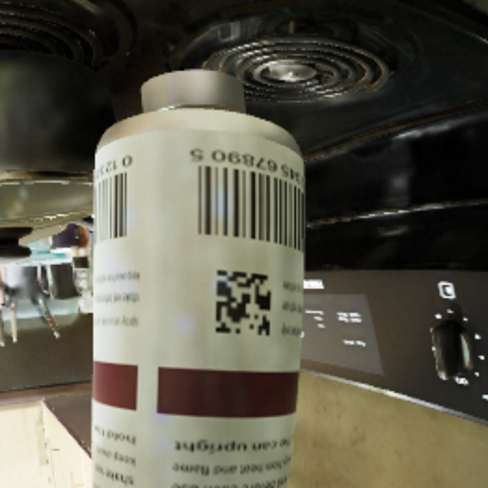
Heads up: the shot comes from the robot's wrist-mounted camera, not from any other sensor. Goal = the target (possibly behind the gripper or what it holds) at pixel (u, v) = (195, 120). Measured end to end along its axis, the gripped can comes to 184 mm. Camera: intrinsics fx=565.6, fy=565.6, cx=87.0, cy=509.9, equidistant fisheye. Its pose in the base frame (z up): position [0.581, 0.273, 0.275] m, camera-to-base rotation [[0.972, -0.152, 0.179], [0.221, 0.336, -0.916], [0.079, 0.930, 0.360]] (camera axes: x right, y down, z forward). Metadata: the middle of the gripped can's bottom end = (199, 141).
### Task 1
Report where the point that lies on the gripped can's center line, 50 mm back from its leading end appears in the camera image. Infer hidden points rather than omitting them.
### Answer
(197, 328)

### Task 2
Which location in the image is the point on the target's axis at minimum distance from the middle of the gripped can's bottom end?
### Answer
(197, 139)

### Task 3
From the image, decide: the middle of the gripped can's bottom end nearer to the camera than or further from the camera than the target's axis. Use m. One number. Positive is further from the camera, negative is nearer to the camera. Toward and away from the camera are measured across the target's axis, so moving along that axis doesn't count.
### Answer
0.0018

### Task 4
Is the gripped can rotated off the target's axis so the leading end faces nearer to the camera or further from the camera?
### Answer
Further

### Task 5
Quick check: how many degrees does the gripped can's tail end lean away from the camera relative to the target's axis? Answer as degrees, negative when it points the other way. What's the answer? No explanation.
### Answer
-3

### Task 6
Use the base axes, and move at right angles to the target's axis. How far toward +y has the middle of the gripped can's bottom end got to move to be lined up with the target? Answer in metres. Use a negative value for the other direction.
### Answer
0.0015

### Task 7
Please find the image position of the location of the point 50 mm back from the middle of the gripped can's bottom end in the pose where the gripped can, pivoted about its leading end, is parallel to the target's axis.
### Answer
(212, 327)

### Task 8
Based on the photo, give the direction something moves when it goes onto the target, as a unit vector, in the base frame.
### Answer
[0.00, 0.00, -1.00]

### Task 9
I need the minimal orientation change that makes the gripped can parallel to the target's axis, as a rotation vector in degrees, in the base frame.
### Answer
[1, 5, 0]

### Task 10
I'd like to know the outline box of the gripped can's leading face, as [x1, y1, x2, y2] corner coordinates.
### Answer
[101, 106, 298, 167]

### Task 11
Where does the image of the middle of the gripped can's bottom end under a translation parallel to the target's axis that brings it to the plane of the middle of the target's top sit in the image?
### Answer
(197, 122)

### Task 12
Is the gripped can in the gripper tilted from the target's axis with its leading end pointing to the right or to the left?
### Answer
Right

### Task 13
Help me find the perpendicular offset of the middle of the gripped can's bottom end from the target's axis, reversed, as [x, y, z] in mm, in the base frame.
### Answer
[-1.2, 1.5, 0.0]

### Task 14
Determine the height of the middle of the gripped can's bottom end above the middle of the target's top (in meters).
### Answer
0.0054 m
